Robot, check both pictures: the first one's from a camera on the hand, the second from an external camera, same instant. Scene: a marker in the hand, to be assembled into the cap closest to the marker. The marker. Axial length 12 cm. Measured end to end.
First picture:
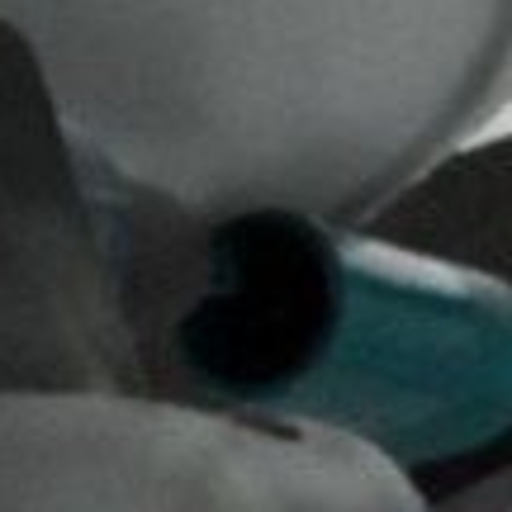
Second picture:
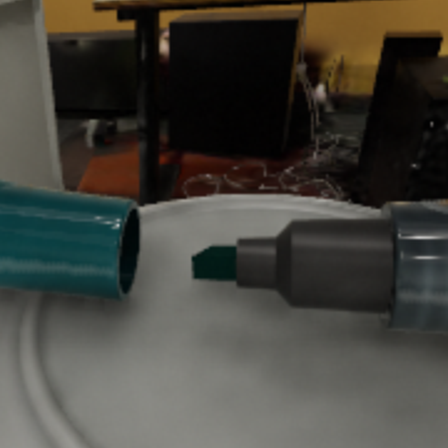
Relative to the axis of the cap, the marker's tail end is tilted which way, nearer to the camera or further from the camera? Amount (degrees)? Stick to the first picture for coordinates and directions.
Nearer, 5°

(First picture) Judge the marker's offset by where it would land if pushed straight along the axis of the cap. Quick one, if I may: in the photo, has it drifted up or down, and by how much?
Up, 1.4 mm

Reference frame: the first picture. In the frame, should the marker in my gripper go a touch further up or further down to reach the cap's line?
down

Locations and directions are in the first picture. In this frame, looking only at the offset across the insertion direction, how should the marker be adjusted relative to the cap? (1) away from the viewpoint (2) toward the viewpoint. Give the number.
1

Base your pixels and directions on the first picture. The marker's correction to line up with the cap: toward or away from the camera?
Away

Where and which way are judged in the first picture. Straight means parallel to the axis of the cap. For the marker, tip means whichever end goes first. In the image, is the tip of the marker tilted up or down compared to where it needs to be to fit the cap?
up

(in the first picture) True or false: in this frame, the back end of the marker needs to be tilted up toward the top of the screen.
True
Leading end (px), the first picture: (219, 273)
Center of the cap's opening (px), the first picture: (254, 304)
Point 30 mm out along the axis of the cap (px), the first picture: (22, 223)
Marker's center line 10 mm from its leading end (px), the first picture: (150, 261)
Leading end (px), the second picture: (194, 264)
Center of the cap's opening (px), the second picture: (130, 251)
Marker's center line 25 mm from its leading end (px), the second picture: (392, 268)
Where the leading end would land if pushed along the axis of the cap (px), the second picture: (125, 255)
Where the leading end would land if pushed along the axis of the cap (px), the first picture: (287, 297)

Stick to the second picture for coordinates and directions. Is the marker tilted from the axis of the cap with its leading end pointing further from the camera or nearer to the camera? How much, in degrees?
Further, 5°
